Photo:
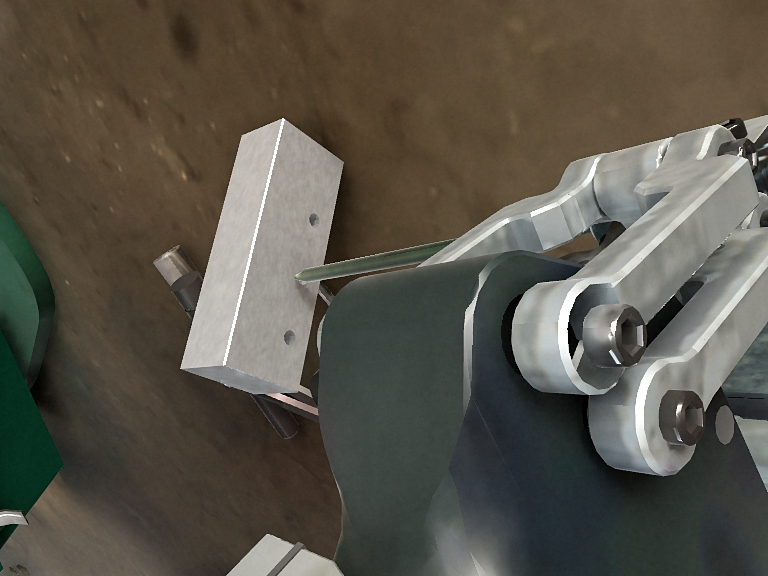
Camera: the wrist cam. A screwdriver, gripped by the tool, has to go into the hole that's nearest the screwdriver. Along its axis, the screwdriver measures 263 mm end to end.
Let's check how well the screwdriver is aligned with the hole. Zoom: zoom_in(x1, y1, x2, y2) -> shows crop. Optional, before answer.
zoom_in(260, 210, 360, 310)
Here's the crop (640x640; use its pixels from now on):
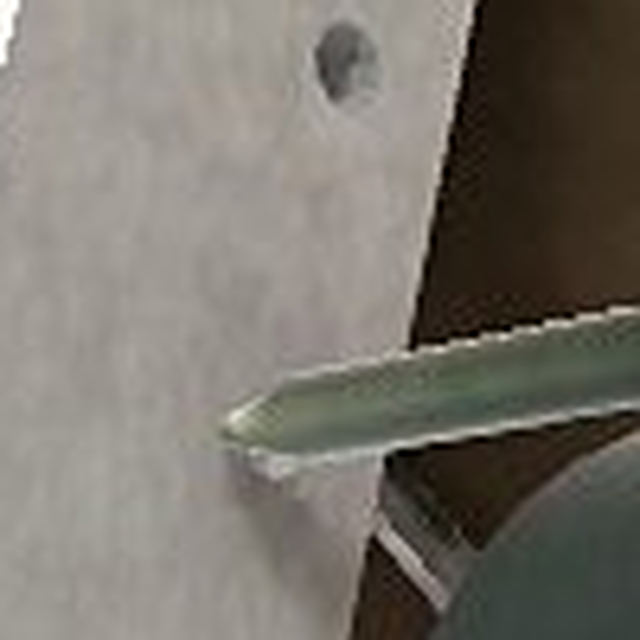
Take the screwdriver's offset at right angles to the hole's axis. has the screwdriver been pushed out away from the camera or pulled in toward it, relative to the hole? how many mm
pulled in toward the camera, 6 mm
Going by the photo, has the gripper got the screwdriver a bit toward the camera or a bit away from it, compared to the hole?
A bit toward the camera, 6 mm.
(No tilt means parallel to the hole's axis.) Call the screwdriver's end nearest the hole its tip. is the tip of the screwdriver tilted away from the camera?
yes
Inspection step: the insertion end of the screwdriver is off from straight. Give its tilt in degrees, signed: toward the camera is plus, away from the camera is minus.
-10°
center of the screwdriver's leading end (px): [231, 432]
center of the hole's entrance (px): [272, 430]
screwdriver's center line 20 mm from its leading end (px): [404, 400]
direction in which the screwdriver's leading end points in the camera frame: [-0.65, 0.09, 0.76]
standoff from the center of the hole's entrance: 3 mm
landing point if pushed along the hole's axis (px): [204, 437]
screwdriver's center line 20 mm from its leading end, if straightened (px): [443, 391]
